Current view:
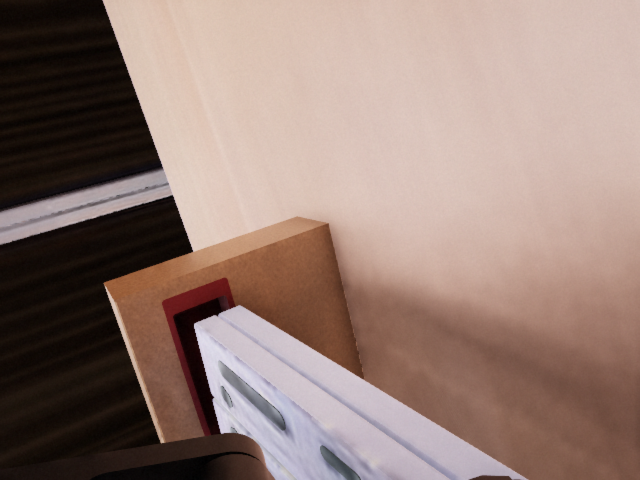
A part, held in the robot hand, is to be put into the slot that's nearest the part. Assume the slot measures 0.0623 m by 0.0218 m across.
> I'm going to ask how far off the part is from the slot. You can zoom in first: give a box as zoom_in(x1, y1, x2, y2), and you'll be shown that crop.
zoom_in(130, 210, 400, 480)
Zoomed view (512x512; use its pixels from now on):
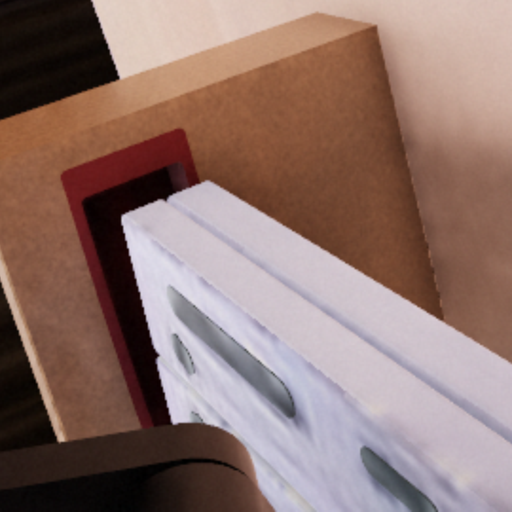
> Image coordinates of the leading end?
(194, 326)
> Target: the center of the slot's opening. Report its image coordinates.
(173, 315)
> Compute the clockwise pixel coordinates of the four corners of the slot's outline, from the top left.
(78, 200), (181, 160), (257, 417), (165, 465)
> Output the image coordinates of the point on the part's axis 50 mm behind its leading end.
(325, 441)
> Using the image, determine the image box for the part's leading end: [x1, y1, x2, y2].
[118, 177, 262, 469]
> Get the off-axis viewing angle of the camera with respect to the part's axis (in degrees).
35.4 deg
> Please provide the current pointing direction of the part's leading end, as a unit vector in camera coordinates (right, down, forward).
[-0.56, -0.17, 0.81]
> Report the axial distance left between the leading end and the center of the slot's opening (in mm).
5.0 mm
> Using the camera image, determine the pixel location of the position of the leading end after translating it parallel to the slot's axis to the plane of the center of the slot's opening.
(187, 317)
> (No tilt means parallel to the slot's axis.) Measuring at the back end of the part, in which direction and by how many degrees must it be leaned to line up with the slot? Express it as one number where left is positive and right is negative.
+6.6°
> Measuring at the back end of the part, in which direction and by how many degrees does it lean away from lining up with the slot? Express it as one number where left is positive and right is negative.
-6.6°
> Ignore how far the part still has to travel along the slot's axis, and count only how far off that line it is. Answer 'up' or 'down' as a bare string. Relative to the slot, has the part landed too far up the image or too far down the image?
down
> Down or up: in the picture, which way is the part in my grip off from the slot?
down
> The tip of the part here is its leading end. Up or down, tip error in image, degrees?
Up 2.9°
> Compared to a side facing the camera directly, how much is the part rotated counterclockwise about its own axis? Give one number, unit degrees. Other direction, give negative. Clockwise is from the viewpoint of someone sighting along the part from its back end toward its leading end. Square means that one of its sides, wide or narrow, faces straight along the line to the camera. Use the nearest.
-29.3
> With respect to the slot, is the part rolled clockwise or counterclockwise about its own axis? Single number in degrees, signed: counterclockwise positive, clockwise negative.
-2.3
